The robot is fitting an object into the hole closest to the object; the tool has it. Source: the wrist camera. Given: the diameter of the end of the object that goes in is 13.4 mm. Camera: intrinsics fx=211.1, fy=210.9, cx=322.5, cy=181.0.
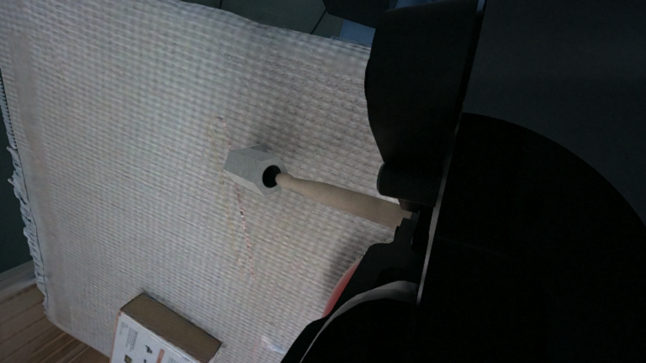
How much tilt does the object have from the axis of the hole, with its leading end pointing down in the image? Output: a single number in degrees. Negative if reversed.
2
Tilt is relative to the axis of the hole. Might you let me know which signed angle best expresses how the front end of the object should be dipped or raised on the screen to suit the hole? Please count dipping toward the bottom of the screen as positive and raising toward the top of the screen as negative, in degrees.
-2°
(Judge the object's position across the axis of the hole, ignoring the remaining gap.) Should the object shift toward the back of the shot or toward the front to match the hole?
Toward the front
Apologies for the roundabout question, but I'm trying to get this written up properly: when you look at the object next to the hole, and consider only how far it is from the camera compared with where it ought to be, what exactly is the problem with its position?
It's too far from the camera
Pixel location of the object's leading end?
(277, 177)
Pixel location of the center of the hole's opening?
(272, 176)
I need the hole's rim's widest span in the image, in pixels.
22
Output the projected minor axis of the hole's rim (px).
17
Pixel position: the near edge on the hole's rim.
(263, 173)
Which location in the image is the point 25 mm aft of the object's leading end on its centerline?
(297, 184)
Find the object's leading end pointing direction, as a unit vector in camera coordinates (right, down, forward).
[-0.78, -0.23, 0.58]
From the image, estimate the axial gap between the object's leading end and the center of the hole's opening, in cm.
0.1
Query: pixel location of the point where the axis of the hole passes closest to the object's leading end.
(272, 176)
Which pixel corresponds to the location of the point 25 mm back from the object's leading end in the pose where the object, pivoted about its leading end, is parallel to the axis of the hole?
(296, 185)
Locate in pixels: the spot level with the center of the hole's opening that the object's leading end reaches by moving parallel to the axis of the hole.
(276, 177)
